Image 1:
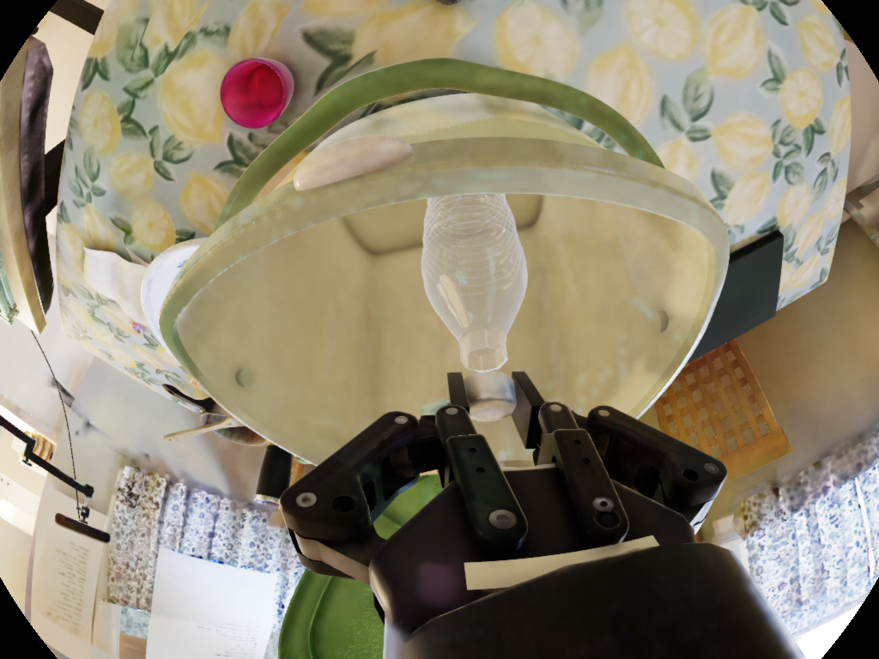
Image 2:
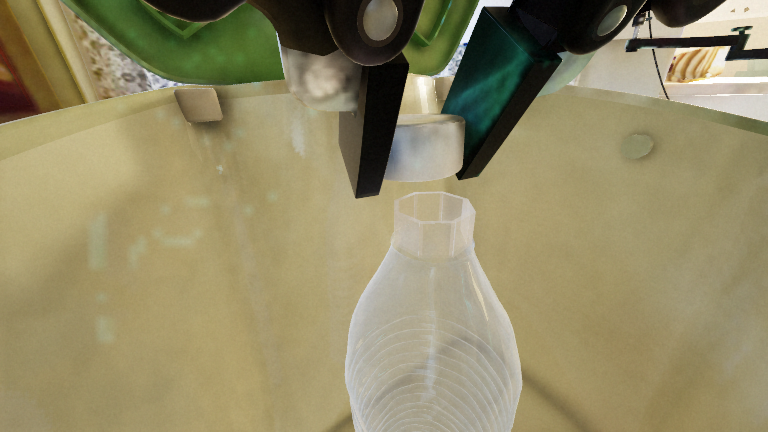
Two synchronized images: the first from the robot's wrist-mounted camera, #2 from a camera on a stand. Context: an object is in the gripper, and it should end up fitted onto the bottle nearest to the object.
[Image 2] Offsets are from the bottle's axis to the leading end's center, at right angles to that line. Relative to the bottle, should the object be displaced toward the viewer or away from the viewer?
Toward the viewer

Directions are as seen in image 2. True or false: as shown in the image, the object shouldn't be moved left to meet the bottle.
True

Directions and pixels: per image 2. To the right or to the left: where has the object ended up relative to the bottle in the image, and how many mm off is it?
To the left, 6.0 mm
